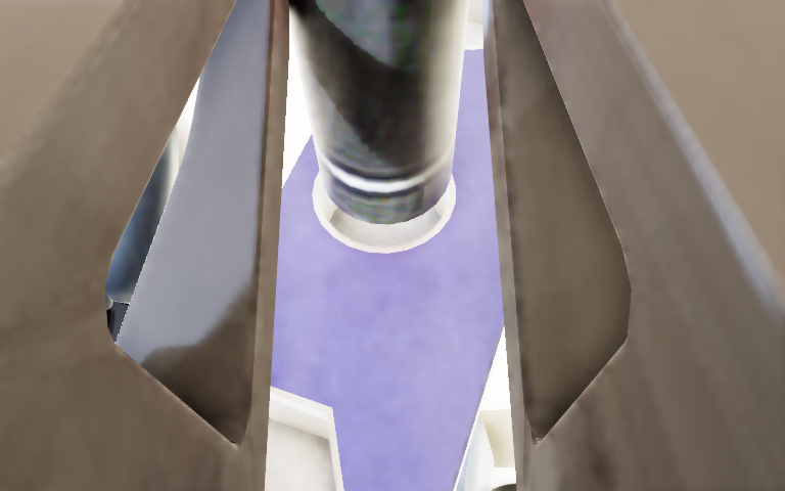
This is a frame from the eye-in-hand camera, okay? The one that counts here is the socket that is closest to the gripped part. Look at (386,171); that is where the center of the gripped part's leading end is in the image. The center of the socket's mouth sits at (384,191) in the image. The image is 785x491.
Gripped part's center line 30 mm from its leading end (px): (379,55)
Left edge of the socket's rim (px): (318,193)
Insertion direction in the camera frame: [0.01, 0.52, 0.85]
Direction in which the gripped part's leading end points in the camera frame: [0.02, 0.43, 0.90]
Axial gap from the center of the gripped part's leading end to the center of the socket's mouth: 8 mm
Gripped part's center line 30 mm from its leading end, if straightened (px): (382,38)
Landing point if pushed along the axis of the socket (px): (386,198)

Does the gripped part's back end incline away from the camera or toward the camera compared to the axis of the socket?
Toward

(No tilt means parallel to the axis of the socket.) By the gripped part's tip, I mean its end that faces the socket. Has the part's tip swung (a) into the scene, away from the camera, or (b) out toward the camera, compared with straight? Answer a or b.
a

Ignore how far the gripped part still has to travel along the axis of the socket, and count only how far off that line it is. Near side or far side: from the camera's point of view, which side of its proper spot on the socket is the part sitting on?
Near side
